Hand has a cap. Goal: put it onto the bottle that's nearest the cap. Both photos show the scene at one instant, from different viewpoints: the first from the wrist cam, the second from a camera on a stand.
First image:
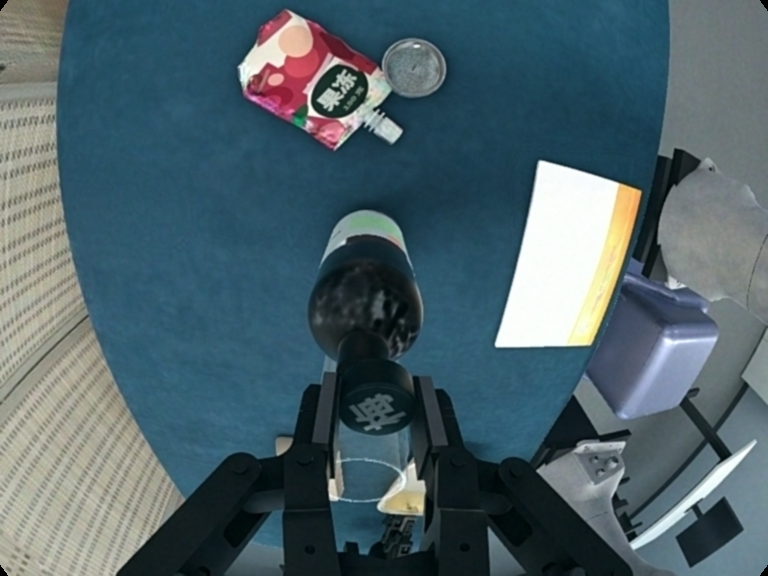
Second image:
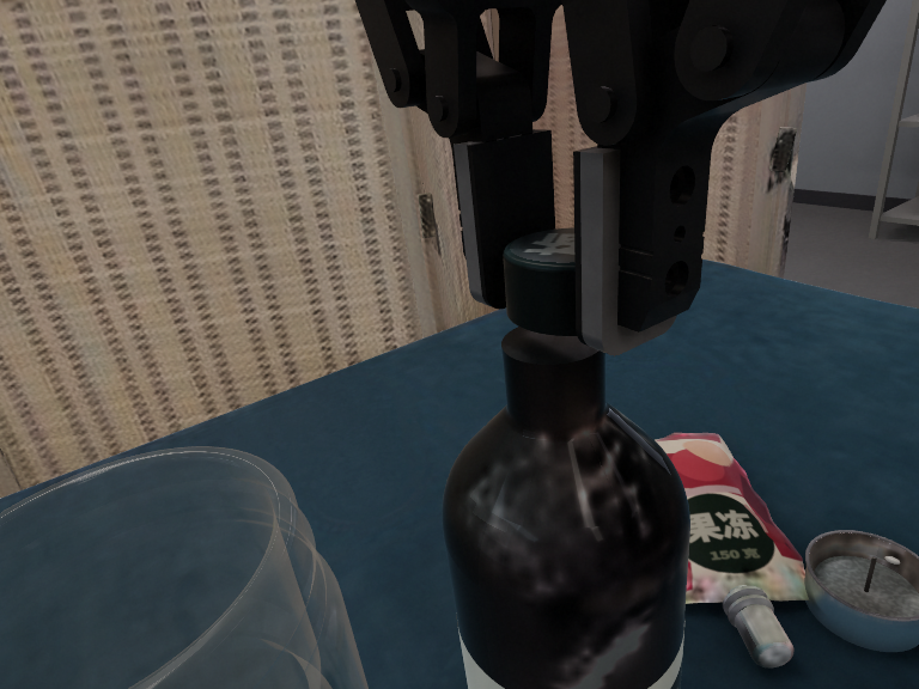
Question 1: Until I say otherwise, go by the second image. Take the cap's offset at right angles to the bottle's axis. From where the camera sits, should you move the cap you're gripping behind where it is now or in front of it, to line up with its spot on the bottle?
Behind

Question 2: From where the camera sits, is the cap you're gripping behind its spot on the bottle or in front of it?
In front

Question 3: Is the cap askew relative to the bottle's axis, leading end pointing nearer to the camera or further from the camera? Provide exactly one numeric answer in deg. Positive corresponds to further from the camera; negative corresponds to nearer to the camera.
-1

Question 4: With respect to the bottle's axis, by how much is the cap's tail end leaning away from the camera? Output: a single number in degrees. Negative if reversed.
1
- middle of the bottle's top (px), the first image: [363, 375]
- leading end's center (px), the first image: [376, 386]
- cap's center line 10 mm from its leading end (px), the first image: [376, 404]
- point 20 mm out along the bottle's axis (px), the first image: [363, 410]
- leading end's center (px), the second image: [573, 309]
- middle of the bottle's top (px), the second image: [552, 340]
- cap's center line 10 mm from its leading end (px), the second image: [573, 266]
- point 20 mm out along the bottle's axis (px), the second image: [548, 258]
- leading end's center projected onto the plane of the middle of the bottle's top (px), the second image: [574, 343]
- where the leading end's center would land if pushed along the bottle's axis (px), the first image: [375, 372]

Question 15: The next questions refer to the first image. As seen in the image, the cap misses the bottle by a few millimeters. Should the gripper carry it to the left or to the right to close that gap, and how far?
To the left, 5 mm

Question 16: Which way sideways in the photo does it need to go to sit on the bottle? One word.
left
